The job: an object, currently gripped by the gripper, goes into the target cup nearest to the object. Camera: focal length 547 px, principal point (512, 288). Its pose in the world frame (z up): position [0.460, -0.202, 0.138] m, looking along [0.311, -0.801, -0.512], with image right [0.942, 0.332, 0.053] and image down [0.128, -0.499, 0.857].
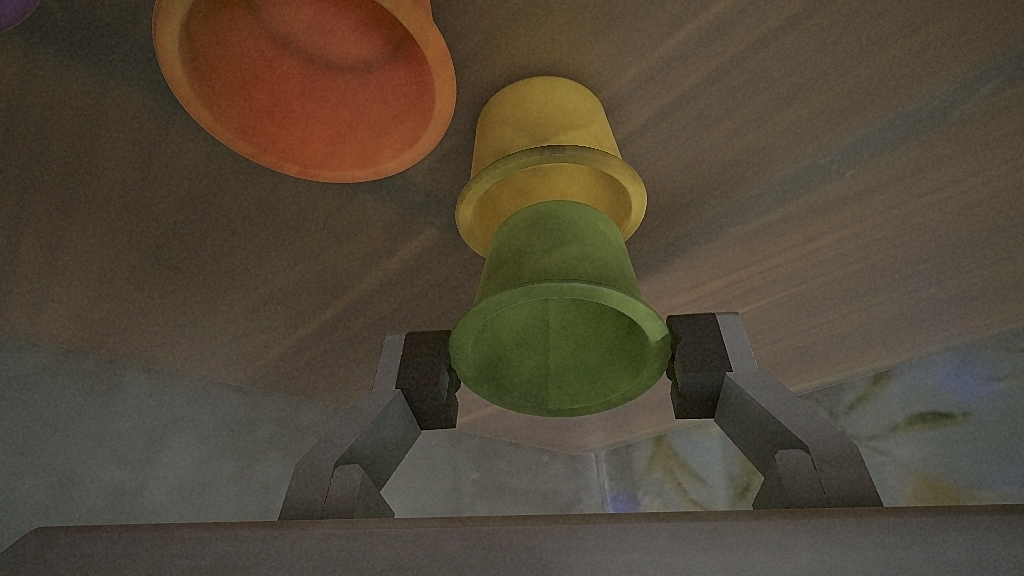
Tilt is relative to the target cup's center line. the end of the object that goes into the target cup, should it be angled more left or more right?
left
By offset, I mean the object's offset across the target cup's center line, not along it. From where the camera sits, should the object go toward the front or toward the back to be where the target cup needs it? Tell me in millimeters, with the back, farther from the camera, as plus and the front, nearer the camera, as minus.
+4 mm
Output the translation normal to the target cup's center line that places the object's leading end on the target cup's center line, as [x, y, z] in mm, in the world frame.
[1.1, -3.4, 0.0]
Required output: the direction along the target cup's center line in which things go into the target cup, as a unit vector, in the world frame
[0.00, 0.00, -1.00]
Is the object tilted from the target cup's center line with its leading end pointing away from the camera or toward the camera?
away
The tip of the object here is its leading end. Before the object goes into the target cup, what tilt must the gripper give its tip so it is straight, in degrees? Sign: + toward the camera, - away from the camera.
+14°
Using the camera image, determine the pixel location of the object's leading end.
(556, 251)
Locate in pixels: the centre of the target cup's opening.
(551, 221)
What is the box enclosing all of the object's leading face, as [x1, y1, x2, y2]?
[490, 197, 624, 296]
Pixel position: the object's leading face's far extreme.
(560, 297)
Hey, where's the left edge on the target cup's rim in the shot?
(472, 230)
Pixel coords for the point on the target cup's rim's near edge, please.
(544, 165)
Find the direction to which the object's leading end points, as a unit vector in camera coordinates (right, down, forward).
[0.04, -0.71, 0.70]
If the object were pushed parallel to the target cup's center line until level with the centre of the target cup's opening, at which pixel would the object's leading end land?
(552, 213)
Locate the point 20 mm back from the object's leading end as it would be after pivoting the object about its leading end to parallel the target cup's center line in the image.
(564, 315)
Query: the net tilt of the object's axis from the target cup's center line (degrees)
15
